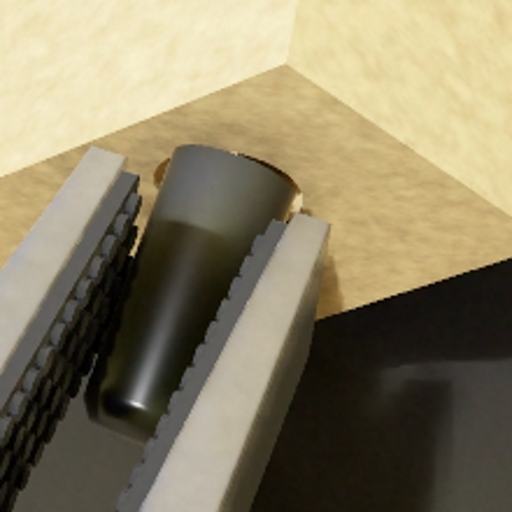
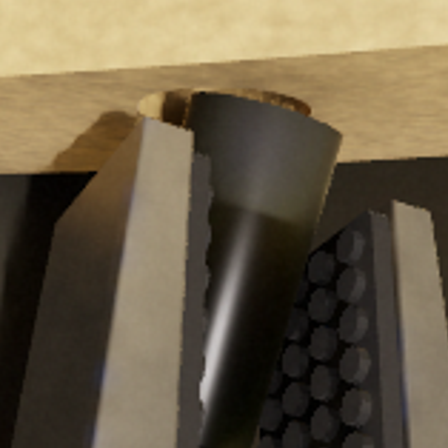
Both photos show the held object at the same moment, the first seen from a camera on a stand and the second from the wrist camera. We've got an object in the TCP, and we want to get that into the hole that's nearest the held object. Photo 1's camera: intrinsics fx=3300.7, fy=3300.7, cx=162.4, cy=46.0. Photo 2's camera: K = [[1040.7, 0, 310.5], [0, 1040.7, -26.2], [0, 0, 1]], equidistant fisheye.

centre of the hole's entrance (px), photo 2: (224, 110)
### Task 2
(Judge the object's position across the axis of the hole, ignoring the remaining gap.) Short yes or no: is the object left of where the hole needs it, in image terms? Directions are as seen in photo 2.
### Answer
No
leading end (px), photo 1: (233, 174)
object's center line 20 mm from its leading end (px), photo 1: (174, 328)
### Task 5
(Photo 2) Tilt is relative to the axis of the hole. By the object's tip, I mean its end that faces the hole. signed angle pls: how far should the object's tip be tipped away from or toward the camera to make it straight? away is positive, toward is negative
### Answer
+4.5°
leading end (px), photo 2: (266, 117)
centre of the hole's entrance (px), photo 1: (228, 189)
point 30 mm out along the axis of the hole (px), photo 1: (185, 413)
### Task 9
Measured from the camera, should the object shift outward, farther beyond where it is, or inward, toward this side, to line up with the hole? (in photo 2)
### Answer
Outward
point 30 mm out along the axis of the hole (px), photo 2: (218, 403)
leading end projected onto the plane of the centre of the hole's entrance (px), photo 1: (236, 159)
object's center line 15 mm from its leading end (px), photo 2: (225, 265)
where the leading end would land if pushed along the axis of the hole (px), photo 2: (267, 96)
